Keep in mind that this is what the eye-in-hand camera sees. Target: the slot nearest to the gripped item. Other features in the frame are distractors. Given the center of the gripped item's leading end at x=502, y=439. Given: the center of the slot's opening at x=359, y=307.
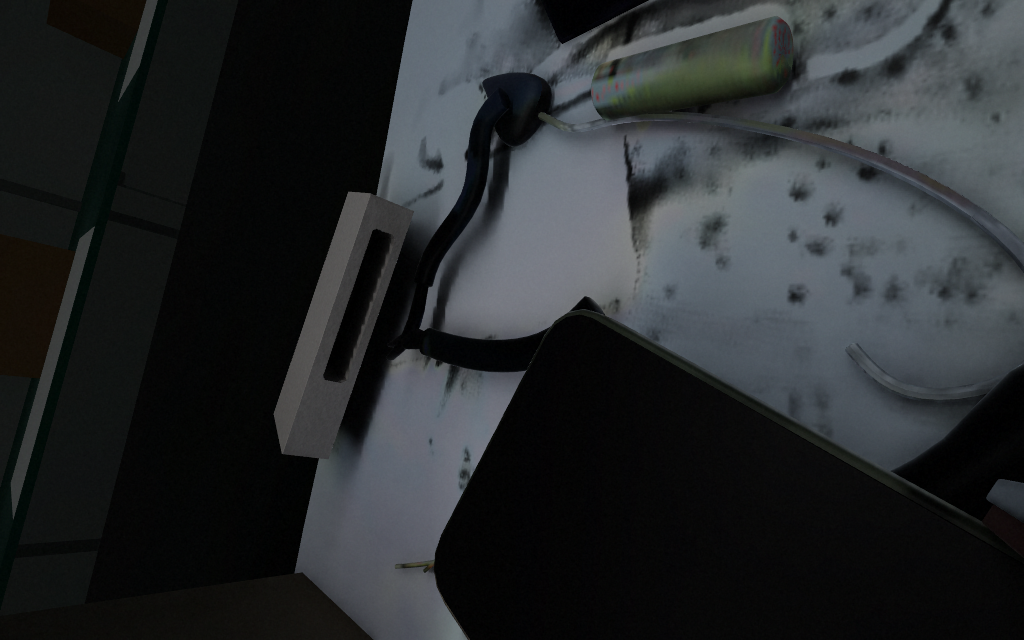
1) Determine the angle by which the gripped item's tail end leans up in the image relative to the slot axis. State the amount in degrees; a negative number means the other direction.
-12
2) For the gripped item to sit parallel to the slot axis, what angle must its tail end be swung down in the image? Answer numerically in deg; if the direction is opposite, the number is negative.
-12
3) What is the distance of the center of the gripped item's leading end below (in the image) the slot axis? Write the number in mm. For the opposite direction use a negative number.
+1.2
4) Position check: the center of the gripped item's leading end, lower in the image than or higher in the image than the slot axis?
lower
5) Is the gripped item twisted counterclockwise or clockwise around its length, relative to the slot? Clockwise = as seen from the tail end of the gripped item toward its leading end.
clockwise
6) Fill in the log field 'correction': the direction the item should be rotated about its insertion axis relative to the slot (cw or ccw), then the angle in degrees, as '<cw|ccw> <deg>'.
ccw 3
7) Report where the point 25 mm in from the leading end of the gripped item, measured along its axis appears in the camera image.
x=569, y=504
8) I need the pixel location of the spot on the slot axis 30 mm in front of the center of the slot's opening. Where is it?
x=373, y=321
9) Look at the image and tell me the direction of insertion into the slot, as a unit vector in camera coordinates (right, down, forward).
[-0.48, -0.23, 0.85]
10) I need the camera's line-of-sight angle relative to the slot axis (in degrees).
17
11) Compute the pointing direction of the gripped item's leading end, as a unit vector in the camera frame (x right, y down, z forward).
[-0.60, -0.41, 0.68]
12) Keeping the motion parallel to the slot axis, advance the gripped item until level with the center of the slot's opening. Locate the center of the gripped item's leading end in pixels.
x=362, y=309
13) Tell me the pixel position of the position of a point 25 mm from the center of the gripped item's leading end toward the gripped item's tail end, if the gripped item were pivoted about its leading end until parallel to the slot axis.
x=556, y=489
